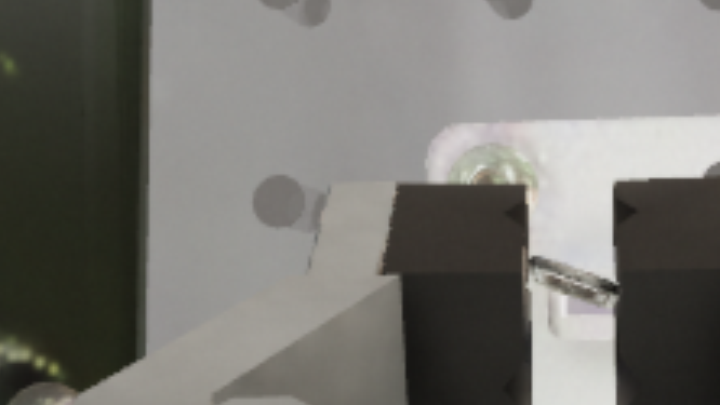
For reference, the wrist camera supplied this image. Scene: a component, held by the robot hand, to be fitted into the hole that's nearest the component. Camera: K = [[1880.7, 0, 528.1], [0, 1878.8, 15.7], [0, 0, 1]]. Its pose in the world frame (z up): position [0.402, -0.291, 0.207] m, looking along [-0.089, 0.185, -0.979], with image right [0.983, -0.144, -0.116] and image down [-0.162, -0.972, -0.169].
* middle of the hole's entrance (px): (607,304)
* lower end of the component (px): (571,291)
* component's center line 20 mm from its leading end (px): (570,281)
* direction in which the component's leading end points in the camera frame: [0.03, 0.18, 0.98]
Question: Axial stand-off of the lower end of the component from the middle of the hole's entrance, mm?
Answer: Hard to tell when looking along the axis: probably 26 to 46 mm. A side view would settle it.
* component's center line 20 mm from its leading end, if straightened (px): (545,284)
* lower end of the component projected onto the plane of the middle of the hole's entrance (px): (602,300)
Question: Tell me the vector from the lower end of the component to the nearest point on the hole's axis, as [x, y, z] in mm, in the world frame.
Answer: [0.4, -0.4, 0.0]
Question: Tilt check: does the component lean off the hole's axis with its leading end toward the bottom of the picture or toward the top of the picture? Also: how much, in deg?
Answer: 1° down
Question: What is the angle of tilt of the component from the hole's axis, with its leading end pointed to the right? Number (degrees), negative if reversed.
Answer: -5
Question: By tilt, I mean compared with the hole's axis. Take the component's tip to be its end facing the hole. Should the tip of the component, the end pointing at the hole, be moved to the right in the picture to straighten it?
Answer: Yes
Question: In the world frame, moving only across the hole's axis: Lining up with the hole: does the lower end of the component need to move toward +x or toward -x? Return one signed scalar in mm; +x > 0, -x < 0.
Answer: 0.4
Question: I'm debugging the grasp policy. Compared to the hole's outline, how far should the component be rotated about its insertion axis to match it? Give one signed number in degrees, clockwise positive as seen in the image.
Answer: -21°
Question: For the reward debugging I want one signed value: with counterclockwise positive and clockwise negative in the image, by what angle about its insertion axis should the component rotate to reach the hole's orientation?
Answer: 21°
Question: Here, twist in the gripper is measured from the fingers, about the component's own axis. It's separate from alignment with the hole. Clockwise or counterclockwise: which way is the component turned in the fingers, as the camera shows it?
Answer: clockwise
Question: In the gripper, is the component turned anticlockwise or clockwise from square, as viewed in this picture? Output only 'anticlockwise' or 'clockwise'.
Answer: clockwise
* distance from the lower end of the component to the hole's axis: 0.6 mm
